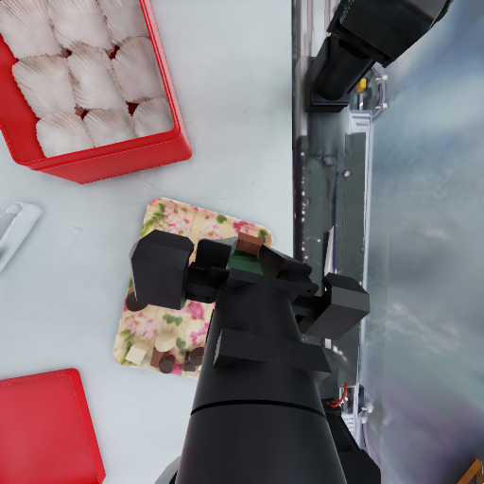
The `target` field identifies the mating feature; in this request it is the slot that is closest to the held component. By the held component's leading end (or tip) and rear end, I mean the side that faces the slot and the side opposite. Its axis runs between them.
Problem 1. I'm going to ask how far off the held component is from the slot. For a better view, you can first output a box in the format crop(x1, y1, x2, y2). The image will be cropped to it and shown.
crop(180, 210, 280, 310)
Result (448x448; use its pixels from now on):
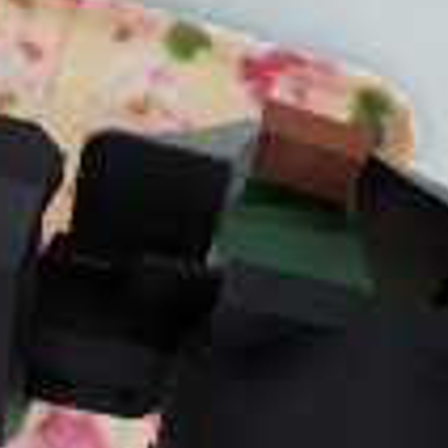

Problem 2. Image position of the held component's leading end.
[297, 178]

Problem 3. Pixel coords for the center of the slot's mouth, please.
[294, 195]

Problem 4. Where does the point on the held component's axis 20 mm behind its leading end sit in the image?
[316, 128]

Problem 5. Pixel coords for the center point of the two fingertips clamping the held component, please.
[314, 146]

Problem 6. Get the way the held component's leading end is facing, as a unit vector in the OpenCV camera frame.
[-0.26, 0.77, 0.58]

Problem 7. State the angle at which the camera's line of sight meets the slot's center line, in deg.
59 degrees

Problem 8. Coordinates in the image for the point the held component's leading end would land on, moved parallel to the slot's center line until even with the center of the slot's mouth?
[294, 196]

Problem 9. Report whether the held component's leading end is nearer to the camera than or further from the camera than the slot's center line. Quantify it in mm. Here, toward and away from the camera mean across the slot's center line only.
Hard to tell from this view: somewhere between 2.0 mm nearer and 9.0 mm further. I'd look again from closer, or from another side.

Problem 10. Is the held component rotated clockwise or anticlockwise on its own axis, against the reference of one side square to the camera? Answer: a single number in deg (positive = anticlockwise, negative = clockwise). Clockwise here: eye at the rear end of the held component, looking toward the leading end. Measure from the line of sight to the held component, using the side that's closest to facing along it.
4

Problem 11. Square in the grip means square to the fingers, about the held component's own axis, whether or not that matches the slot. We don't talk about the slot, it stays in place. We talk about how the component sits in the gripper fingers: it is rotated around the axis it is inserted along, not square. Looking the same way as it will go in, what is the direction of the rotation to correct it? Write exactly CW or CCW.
CCW

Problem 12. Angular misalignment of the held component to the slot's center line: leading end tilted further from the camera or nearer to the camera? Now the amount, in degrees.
Further, 9 degrees

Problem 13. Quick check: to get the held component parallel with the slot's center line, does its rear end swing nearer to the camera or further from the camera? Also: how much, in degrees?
Further, 9 degrees
